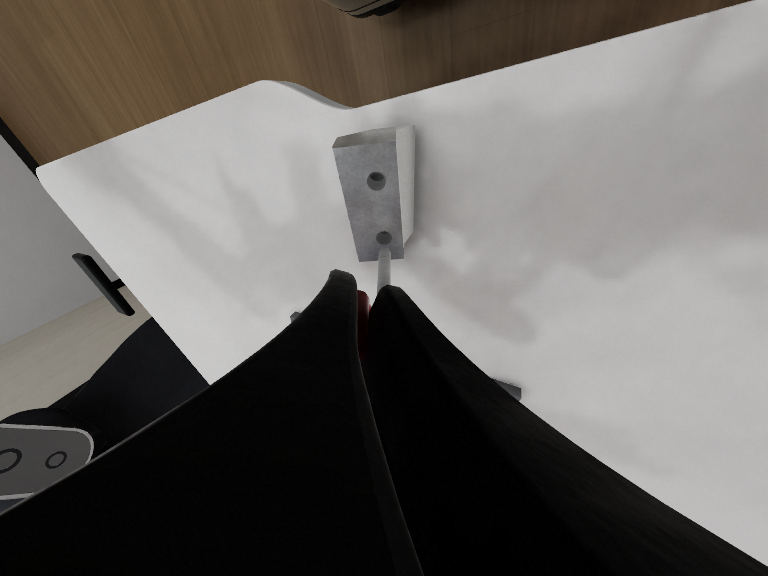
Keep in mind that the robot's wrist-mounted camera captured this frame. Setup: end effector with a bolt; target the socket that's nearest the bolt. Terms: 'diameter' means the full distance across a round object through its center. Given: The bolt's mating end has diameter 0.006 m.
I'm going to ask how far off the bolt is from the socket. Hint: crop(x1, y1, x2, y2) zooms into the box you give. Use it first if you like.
crop(340, 200, 440, 300)
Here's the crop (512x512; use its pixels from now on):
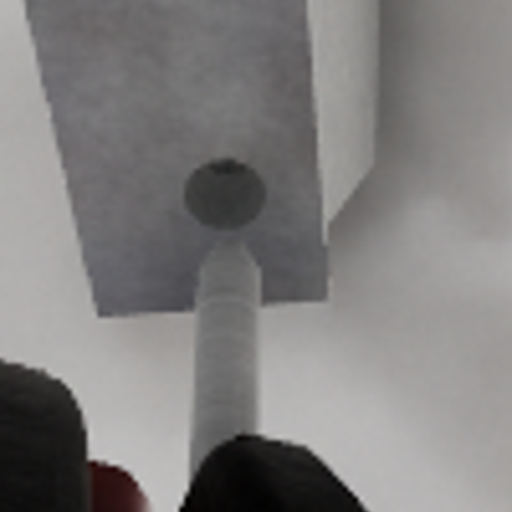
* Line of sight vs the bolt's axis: 41.3 deg
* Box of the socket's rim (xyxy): [183, 159, 266, 229]
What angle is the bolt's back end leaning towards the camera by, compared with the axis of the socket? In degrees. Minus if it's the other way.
-5.1
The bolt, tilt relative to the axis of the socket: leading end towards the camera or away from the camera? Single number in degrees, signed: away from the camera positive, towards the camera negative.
-5.1
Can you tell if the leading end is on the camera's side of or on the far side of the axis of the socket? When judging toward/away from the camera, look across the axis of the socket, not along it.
Far side
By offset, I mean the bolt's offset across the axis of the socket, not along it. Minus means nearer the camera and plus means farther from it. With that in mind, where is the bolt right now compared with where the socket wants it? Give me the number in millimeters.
+2.0 mm
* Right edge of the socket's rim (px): (266, 197)
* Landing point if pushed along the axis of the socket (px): (231, 212)
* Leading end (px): (229, 247)
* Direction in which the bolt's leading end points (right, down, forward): [0.02, -0.77, 0.64]
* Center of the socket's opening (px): (225, 195)
